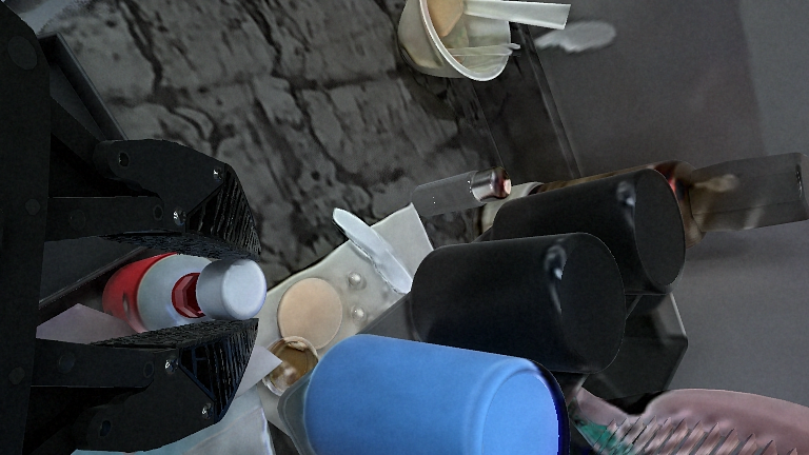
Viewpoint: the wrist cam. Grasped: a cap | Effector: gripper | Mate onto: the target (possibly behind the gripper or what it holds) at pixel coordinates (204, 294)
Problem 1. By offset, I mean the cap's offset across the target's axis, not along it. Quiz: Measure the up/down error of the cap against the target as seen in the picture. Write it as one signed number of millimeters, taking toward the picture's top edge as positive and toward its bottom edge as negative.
+2 mm
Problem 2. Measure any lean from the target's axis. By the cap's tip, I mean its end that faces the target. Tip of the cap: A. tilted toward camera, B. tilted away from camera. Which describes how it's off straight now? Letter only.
A
